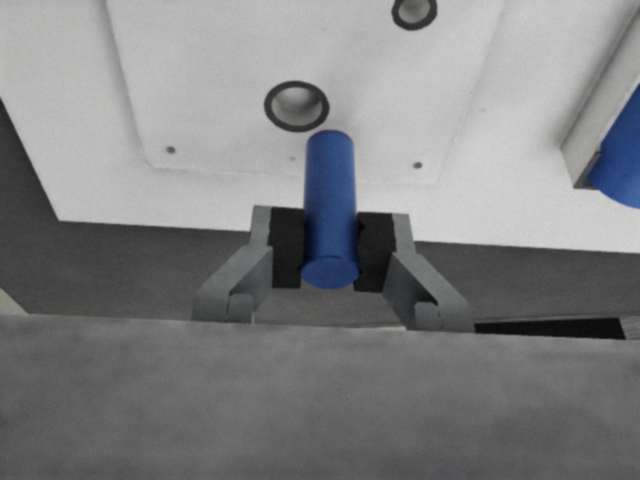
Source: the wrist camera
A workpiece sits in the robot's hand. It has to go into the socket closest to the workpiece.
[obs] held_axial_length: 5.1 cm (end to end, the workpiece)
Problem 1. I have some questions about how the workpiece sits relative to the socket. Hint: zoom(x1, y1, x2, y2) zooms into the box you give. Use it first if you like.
zoom(170, 10, 460, 300)
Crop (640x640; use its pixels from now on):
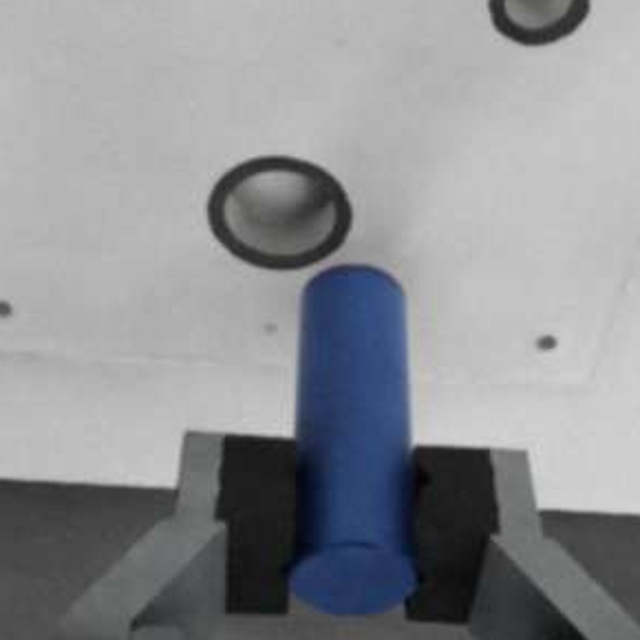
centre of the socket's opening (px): (280, 216)
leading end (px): (352, 302)
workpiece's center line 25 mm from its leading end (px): (352, 428)
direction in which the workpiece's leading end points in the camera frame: [0.01, -0.79, 0.62]

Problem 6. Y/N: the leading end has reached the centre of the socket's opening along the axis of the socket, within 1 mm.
no
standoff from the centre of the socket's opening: 12.3 mm
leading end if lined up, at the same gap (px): (276, 272)
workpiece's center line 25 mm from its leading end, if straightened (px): (352, 431)
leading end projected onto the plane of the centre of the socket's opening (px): (353, 246)

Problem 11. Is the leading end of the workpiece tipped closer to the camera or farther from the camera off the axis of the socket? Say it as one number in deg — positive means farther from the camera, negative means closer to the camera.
1

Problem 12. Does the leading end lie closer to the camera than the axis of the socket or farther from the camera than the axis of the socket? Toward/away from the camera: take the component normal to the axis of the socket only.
farther
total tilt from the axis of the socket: 1°
